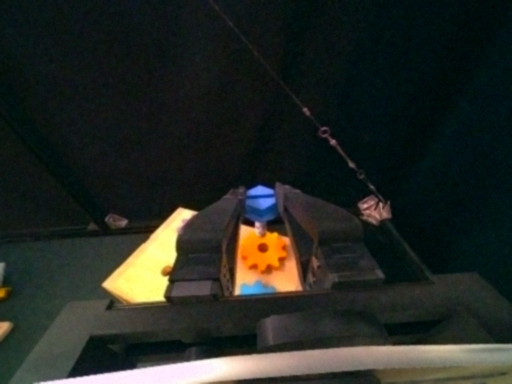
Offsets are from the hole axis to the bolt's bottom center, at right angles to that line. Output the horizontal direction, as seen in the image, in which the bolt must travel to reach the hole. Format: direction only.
right

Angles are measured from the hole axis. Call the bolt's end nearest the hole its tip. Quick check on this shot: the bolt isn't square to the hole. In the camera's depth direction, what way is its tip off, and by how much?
Away from the camera, 7°
